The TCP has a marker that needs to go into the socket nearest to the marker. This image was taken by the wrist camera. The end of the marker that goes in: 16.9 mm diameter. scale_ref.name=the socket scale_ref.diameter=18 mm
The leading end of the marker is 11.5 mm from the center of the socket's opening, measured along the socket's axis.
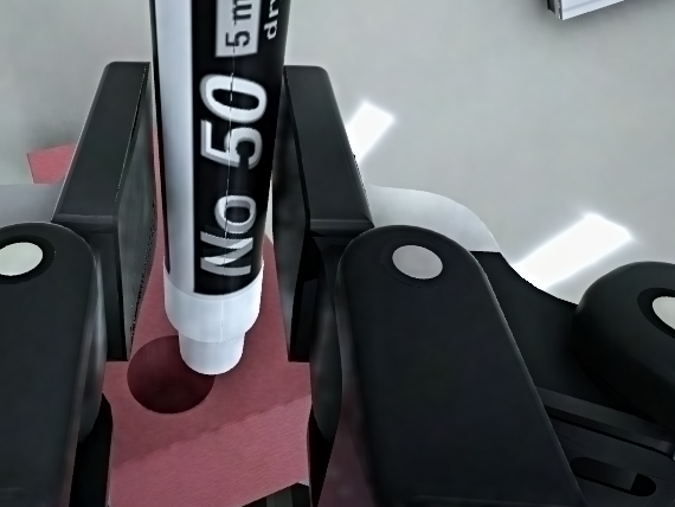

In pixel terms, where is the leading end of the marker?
x=211, y=346

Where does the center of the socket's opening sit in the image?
x=171, y=372

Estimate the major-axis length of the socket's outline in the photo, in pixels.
89 px

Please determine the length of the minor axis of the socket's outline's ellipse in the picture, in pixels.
78 px

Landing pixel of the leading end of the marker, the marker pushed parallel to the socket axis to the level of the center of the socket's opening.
x=211, y=382

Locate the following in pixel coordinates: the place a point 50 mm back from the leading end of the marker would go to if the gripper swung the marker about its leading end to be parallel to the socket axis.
x=212, y=128

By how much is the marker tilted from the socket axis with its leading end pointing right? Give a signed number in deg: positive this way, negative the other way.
-1

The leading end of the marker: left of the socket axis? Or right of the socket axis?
Right

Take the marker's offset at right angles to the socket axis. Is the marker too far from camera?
No

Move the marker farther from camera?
Yes

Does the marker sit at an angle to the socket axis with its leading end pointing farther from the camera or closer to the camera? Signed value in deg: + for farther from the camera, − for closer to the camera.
0

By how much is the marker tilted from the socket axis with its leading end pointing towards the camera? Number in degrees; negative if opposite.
0

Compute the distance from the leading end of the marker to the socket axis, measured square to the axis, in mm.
8.4 mm

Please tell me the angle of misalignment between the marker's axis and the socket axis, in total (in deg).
1°
